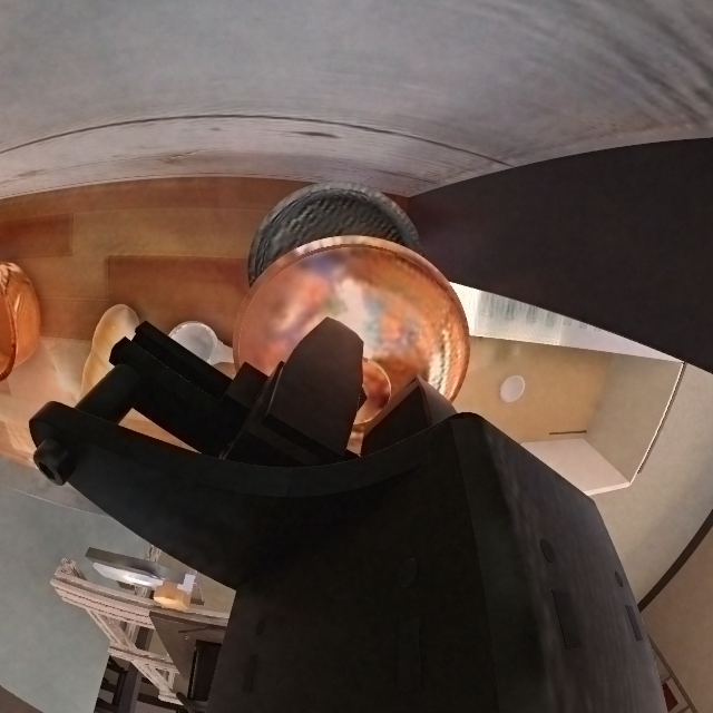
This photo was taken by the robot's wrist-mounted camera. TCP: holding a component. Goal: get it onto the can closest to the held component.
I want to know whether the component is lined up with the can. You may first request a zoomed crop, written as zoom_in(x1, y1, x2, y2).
zoom_in(120, 80, 550, 510)
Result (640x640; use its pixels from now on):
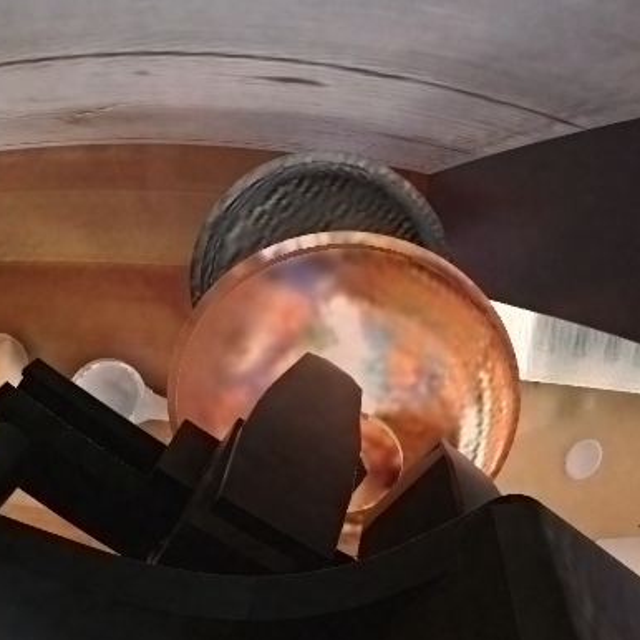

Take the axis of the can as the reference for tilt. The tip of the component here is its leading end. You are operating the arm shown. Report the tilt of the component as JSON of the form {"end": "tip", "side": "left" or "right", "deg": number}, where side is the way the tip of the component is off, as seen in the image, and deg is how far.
{"end": "tip", "side": "right", "deg": 5}

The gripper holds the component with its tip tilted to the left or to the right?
The tip is tilted to the right.

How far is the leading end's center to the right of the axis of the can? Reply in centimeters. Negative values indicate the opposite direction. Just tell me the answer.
0.4

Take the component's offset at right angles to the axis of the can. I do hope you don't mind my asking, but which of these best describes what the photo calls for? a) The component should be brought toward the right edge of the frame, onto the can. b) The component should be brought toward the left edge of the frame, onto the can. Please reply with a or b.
b

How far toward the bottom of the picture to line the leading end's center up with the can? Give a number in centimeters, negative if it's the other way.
-2.8

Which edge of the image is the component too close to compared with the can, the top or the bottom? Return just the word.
bottom
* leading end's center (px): x=344, y=415
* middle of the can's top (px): x=323, y=284
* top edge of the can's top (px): x=322, y=148

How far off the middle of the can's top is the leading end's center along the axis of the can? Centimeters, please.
Hard to tell when looking along the axis: roughly 1.5 to 2.9 cm. A side view would help.
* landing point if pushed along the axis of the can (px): x=338, y=392
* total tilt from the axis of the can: 6°
